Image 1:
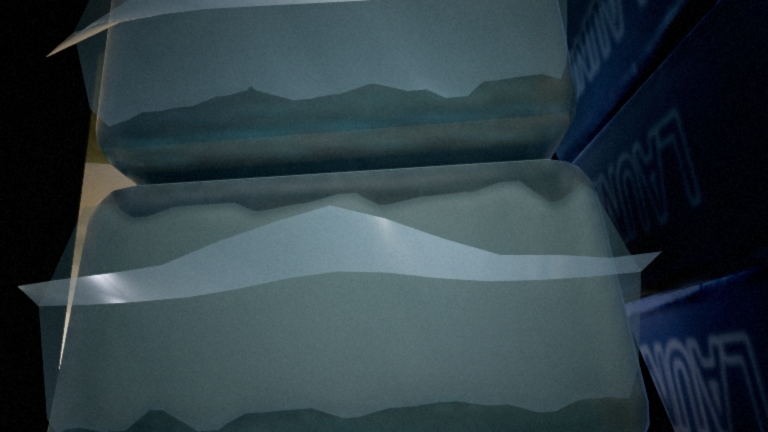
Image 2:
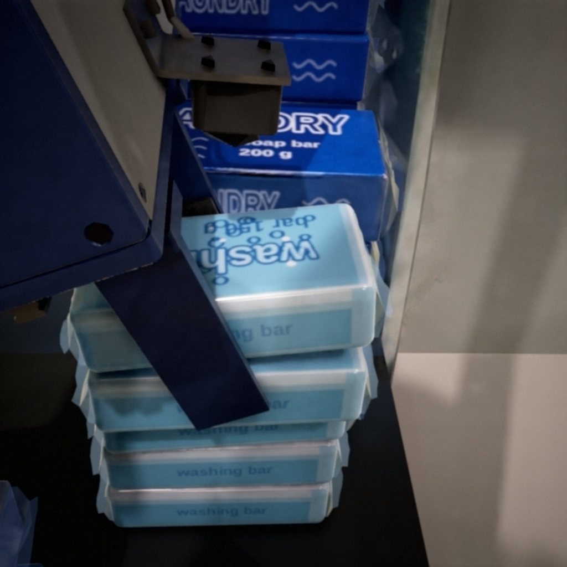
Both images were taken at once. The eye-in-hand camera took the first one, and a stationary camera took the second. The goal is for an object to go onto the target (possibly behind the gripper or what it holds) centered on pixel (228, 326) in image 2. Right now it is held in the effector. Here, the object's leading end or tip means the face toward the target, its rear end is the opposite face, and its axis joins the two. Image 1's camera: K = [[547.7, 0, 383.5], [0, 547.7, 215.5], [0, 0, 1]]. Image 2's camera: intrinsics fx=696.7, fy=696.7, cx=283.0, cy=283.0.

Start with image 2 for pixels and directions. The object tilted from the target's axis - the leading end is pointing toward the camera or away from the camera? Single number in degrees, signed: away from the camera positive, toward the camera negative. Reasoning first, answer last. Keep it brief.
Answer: If it were straight, the object would be seen about 49° from end-on
It's seen about 49° from end-on
Its rear end leans 49 - 49 = 0°
Final answer: 0
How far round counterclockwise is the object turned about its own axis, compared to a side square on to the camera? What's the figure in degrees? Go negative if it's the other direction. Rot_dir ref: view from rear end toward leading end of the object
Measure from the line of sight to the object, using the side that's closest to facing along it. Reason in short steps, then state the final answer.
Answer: Across its leading end, its midline runs from (98, 326) to (359, 302)
Square to the camera, that would run from (97, 332) to (358, 296)
So it's rolled about 4° clockwise
Final answer: -4
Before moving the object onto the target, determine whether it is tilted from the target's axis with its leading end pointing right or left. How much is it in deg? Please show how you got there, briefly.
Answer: Leading end at (230, 314)
20 mm back along its center line: (224, 270)
If it were straight, that would be at (229, 270)
The difference has a component of 5.7 px left
At about 2.93 px/mm, that's 5.7 / 2.93 = 1.9 mm
Its rear end leans asin(1.9 / 20) = 5° that way, so its leading end points right
Final answer: 5° right
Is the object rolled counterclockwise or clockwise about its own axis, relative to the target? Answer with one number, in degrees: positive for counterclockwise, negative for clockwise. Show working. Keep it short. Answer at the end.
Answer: Across its leading end, its midline runs from (98, 326) to (359, 302)
Matched to the target, that would run from (98, 327) to (359, 300)
So it's rolled about 1° clockwise
Final answer: -1
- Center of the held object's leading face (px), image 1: (368, 297)
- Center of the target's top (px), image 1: (368, 263)
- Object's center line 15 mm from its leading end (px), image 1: (371, 385)
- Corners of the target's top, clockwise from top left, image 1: (95, 164), (577, 125), (472, 301), (289, 314)
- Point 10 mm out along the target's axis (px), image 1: (371, 318)
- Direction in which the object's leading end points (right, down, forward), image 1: [-0.05, -0.91, 0.42]
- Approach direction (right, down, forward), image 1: [-0.07, -0.94, 0.33]
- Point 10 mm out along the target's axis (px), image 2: (228, 305)
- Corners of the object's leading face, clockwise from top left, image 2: (106, 284), (349, 261), (372, 348), (89, 376)
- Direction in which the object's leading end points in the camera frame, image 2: [0.05, 0.77, 0.63]
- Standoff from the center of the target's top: 6.1 mm
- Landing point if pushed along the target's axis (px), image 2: (230, 326)
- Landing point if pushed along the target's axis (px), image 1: (366, 264)
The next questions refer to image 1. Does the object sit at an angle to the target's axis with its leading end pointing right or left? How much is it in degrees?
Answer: 1° right
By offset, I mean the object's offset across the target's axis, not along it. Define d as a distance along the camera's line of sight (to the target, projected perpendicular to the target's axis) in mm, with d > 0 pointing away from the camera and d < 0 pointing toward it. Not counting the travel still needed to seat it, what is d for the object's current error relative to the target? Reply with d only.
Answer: 0.7
